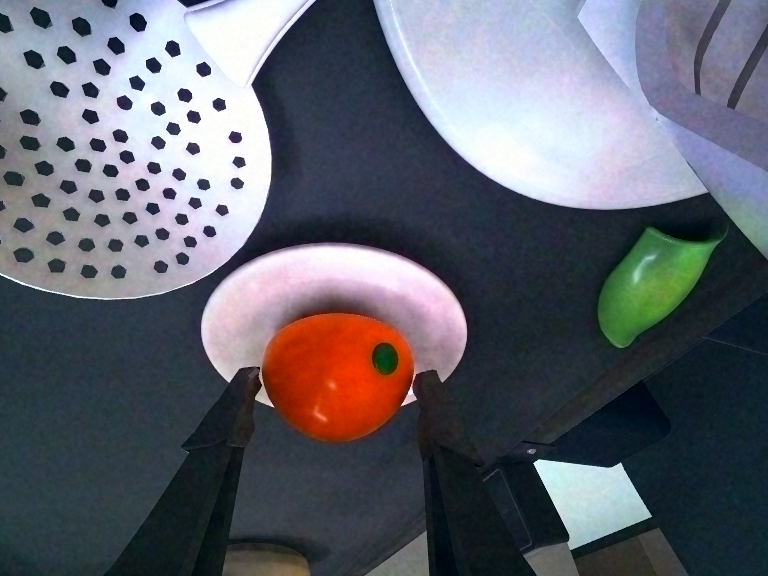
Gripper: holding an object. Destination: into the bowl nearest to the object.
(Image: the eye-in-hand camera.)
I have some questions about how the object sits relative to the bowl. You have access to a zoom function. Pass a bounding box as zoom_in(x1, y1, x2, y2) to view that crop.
zoom_in(70, 116, 530, 576)
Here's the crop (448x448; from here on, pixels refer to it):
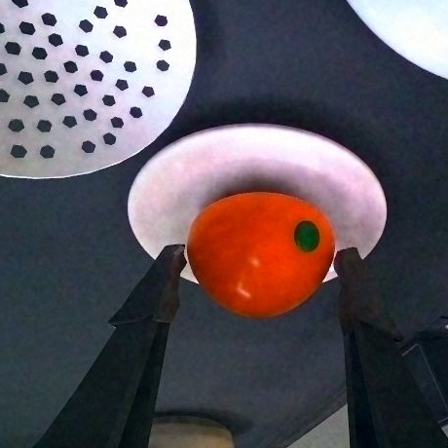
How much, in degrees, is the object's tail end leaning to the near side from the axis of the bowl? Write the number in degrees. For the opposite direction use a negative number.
+1
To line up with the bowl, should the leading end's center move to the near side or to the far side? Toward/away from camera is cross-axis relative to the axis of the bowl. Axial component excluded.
Near side
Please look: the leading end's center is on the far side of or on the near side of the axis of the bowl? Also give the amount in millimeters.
4 mm to the far side
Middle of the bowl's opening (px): [261, 231]
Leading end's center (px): [262, 243]
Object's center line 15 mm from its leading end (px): [261, 276]
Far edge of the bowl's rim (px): [259, 290]
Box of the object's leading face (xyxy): [187, 191, 334, 282]
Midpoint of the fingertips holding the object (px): [262, 242]
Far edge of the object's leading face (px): [260, 282]
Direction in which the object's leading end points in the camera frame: [-0.05, -0.65, 0.76]
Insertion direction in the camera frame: [-0.06, -0.67, 0.74]
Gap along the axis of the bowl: 3 mm
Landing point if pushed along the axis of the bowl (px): [262, 237]
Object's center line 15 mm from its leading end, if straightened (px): [261, 276]
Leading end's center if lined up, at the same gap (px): [261, 237]
